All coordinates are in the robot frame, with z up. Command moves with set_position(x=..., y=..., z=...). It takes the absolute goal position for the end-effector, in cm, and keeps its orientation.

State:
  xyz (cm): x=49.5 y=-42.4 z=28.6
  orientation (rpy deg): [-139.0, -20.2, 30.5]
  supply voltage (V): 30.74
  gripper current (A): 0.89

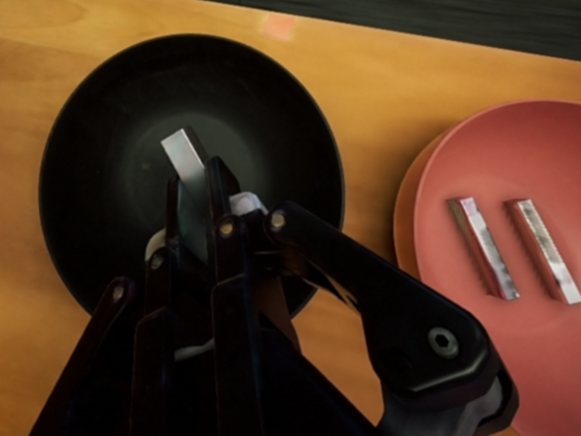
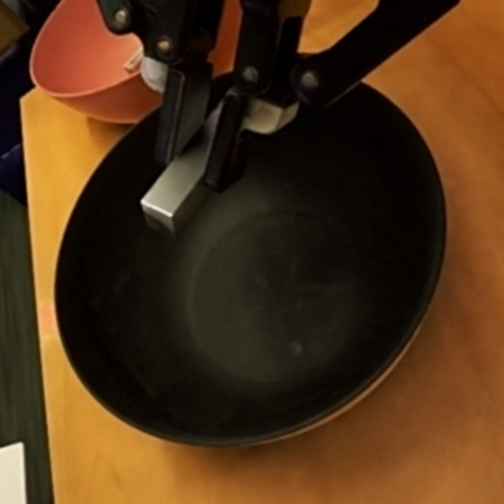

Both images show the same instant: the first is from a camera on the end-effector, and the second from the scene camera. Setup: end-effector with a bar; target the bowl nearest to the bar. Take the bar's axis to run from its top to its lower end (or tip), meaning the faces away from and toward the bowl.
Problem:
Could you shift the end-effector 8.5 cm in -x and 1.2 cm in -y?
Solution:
set_position(x=41.0, y=-43.6, z=28.6)
